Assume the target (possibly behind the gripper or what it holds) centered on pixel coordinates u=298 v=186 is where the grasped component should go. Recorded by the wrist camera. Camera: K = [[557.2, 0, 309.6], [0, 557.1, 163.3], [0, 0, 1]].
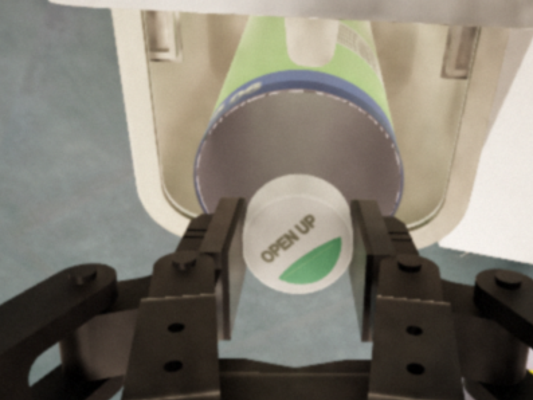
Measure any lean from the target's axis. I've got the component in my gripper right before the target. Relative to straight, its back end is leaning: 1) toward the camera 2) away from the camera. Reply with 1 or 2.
1
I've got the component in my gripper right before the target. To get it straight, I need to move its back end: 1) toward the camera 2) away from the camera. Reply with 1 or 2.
2
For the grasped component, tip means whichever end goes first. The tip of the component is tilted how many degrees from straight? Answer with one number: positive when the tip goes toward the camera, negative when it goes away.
-12°
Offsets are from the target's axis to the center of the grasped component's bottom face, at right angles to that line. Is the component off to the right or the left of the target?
It's off to the right.
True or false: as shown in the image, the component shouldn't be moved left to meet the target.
False
